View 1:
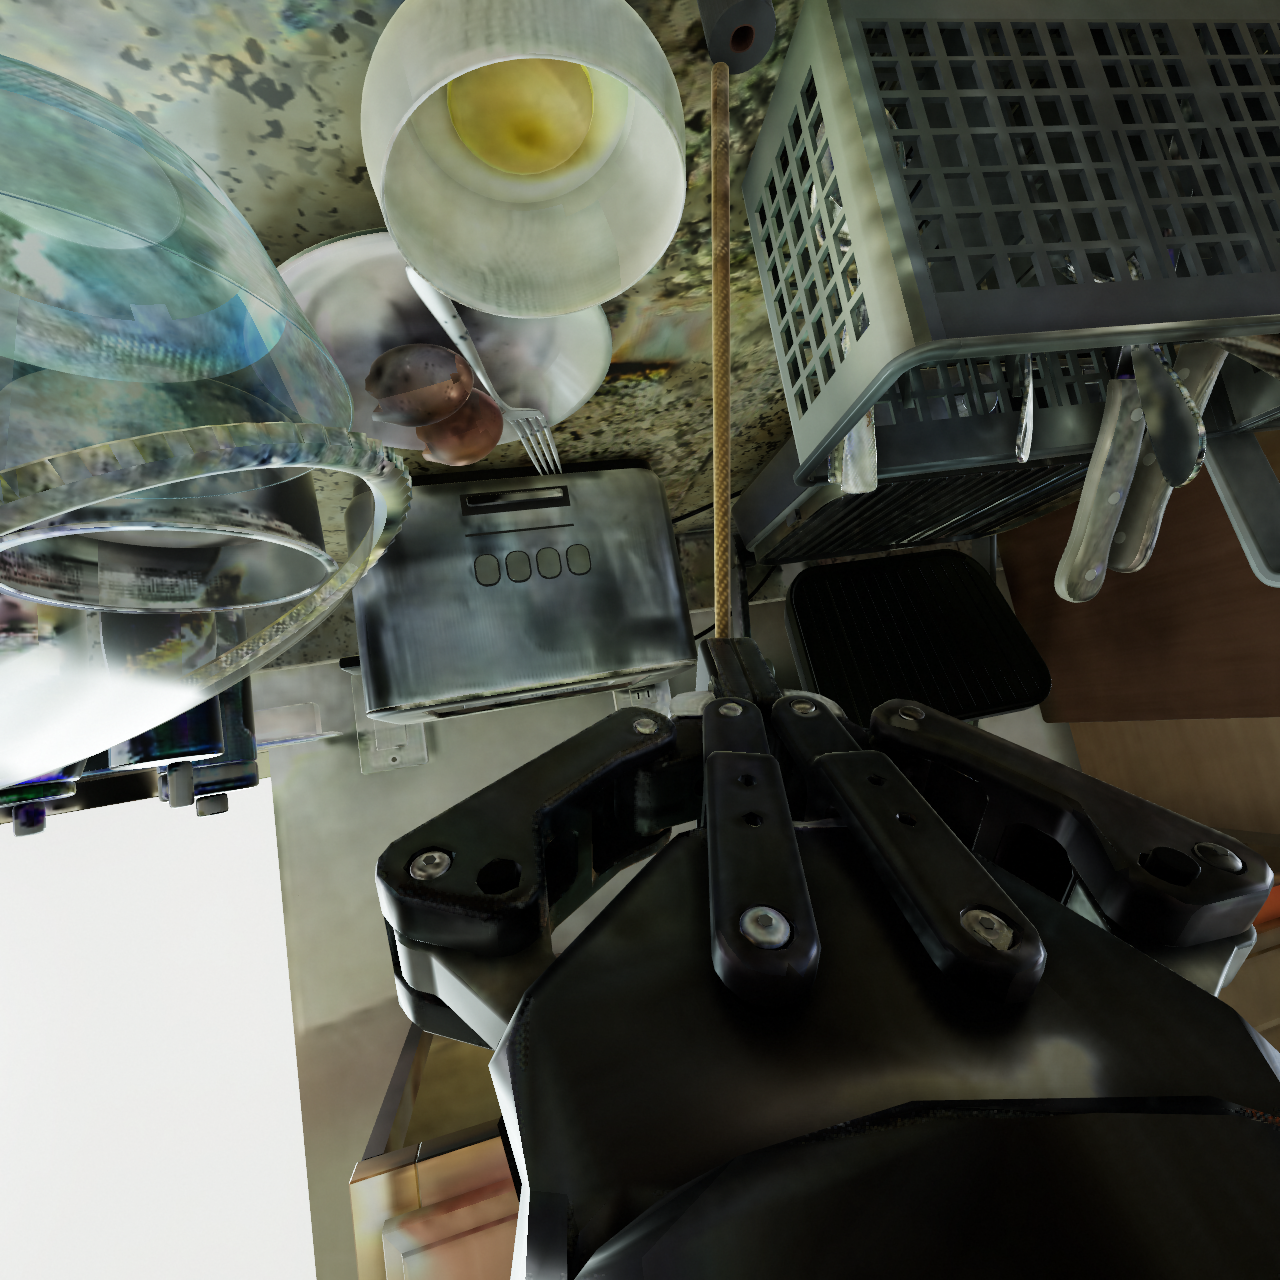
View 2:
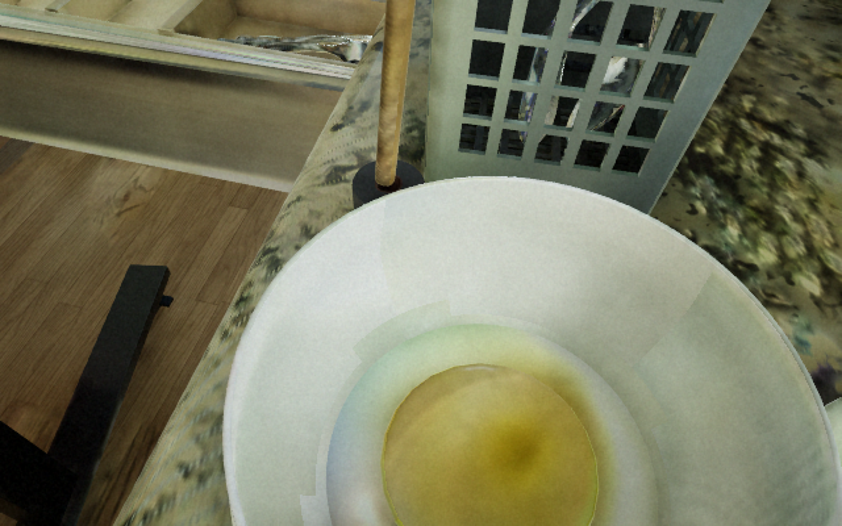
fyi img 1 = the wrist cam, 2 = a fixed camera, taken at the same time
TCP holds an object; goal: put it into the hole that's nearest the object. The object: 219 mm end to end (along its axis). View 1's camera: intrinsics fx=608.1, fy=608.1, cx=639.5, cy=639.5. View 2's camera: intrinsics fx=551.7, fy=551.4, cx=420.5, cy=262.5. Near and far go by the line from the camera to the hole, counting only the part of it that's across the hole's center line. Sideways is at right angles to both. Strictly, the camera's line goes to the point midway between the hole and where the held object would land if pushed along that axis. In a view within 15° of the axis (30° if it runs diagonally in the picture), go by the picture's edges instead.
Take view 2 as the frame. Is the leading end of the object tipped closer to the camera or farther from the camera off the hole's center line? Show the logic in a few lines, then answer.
If it were straight, the object would be seen about 47° from end-on
It's seen about 36° from end-on
Its tail end leans 47 - 36 = 11° closer to the camera, so its leading end points farther from the camera
=> farther
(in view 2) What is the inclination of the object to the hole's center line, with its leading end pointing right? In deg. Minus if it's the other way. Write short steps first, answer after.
Leading end at (384, 179)
30 mm back along its center line: (392, 95)
If it were straight, that would be at (383, 78)
The difference has a component of 8.4 px right
At about 4.63 px/mm, that's 8.4 / 4.63 = 1.8 mm
Its tail end leans asin(1.8 / 30) = 3° that way, so its leading end points left
=> -3
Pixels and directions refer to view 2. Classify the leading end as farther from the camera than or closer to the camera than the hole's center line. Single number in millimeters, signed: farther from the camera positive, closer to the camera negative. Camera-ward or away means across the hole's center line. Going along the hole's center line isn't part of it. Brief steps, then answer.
View 2: leading end at (384, 179), hole at (388, 183)
View 1: leading end at (720, 68), hole at (742, 38)
Let g be the gap along the axis, d the offset away from view 2's camera, and s the offset to the right in view 2
s ≈ -1.1 mm
In view 2 it looks 1.0 mm out along the axis: 0.72 g + 0.69 d = 1.0
In view 1 it looks -8.1 mm across the axis (right is positive): 0.94 d - 0.33 s = -8.1
Solving: g = 10.0 mm, d = -9.0 mm
=> -9.0
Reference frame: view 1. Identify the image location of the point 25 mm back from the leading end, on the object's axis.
(720, 146)
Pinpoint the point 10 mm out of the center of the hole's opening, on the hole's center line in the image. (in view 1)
(748, 66)
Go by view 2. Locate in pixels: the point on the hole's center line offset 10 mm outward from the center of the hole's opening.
(388, 156)
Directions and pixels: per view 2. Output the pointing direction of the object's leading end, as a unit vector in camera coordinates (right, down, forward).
[-0.11, 0.46, 0.88]
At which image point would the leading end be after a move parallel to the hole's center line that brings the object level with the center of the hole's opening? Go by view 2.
(385, 205)
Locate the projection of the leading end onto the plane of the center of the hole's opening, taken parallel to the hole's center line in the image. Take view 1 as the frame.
(713, 41)
